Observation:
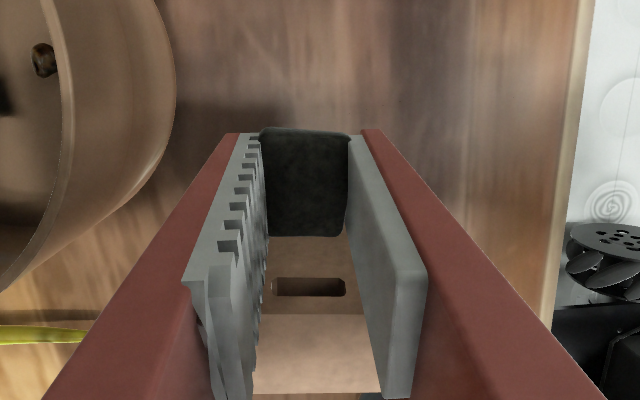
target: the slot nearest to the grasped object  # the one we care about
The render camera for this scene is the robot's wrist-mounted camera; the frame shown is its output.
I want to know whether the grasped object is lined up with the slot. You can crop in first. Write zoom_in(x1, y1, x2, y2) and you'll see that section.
zoom_in(110, 60, 420, 370)
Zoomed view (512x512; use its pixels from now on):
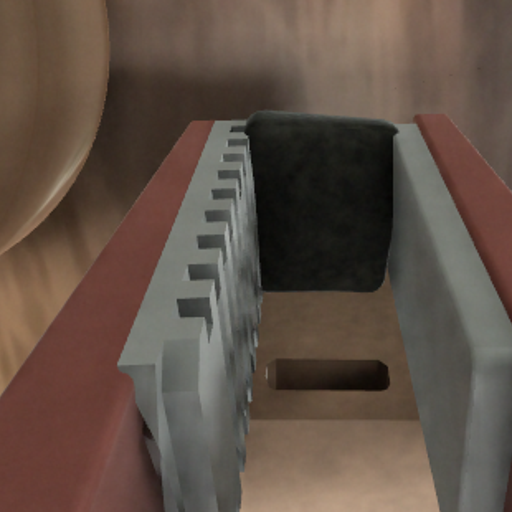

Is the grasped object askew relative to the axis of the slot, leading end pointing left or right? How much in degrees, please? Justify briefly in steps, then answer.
Leading end at (318, 288)
20 mm back along its center line: (326, 130)
If it were straight, that would be at (324, 131)
The difference has a component of 2.3 px right
At about 9.41 px/mm, that's 2.3 / 9.41 = 0.2 mm
Its rear end leans asin(0.2 / 20) = 1° that way, so its leading end points left
=> left, 1°

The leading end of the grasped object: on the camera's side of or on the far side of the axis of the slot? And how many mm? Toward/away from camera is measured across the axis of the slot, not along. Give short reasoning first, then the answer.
Leading end at (318, 288), slot at (327, 374)
Gap along the axis ≈ 17.2 mm
Pushed straight in, it lands at (313, 395)
Its miss has a component of 21.3 px towards the camera
Scale that way ≈ 5.05 px/mm
Offset = 21.3 / 5.05 = 4.2 mm
=> camera's side, 4.2 mm

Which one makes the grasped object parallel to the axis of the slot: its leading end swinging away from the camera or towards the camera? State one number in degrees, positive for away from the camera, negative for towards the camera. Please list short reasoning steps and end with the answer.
If it were straight, the grasped object would be seen about 56° from end-on
It's seen about 57° from end-on
Its rear end leans 57 - 56 = 1° away from the camera, so its leading end points towards the camera
=> +1

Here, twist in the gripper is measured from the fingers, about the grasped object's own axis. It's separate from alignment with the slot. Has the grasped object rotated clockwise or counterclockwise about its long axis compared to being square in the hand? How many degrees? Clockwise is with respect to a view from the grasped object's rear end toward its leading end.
clockwise, 1°

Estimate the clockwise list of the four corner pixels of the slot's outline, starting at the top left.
(267, 358), (386, 359), (391, 390), (264, 390)

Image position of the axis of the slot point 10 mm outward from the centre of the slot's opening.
(330, 316)

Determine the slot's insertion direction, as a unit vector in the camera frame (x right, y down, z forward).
[-0.05, 0.88, 0.48]

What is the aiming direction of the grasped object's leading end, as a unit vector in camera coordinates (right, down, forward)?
[-0.07, 0.89, 0.46]

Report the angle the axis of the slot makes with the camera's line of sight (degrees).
48°
